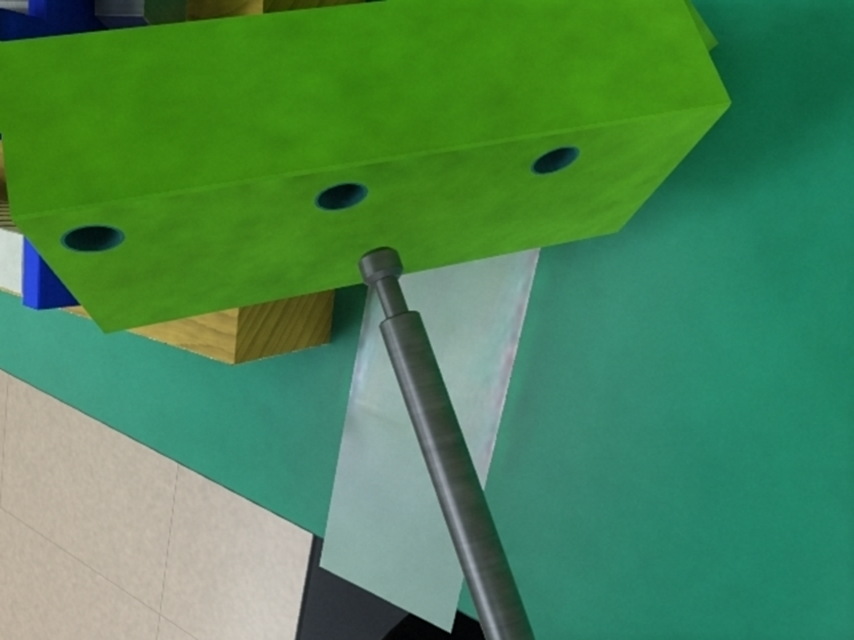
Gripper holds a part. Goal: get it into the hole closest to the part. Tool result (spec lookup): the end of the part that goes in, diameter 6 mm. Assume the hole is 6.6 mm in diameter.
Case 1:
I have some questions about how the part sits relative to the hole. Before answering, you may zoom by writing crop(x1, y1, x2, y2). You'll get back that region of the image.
crop(190, 110, 530, 450)
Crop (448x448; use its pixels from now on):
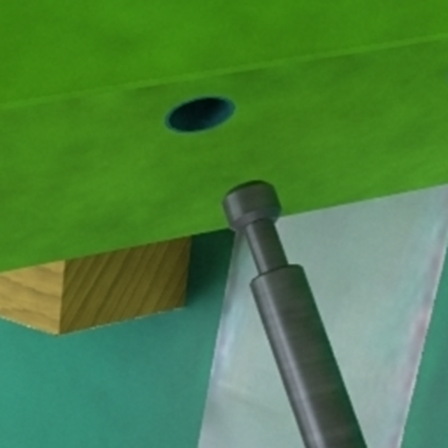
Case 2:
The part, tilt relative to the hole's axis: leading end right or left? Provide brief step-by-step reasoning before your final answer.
Leading end at x=245, y=189
20 mm back along its center line: x=307, y=364
If it were straight, that would be at x=294, y=365
The difference has a component of 12.4 px right
At about 9.81 px/mm, that's 12.4 / 9.81 = 1.3 mm
Its rear end leans asin(1.3 / 20) = 4° that way, so its leading end points left
So: Left
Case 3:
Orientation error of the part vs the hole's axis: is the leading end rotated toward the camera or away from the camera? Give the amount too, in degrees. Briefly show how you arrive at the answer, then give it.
If it were straight, the part would be seen about 67° from end-on
It's seen about 72° from end-on
Its rear end leans 72 - 67 = 5° away from the camera, so its leading end points toward the camera
So: 5° toward
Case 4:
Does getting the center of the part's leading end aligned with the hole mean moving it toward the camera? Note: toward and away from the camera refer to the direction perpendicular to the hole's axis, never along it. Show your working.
Leading end at x=245, y=189, hole at x=200, y=115
Gap along the axis ≈ 7.1 mm
Pushed straight in, it lands at x=229, y=130
Its miss has a component of 22.6 px away from the camera
Scale that way ≈ 4.32 px/mm
Offset = 22.6 / 4.32 = 5.2 mm
So: Yes
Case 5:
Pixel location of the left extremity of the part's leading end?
x=219, y=197
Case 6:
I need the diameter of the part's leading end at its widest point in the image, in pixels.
56
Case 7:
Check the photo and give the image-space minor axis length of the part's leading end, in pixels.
17
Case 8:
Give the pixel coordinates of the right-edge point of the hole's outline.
x=230, y=107
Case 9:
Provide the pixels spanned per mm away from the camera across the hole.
4.5
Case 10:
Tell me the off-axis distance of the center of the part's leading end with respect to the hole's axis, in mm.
5.8
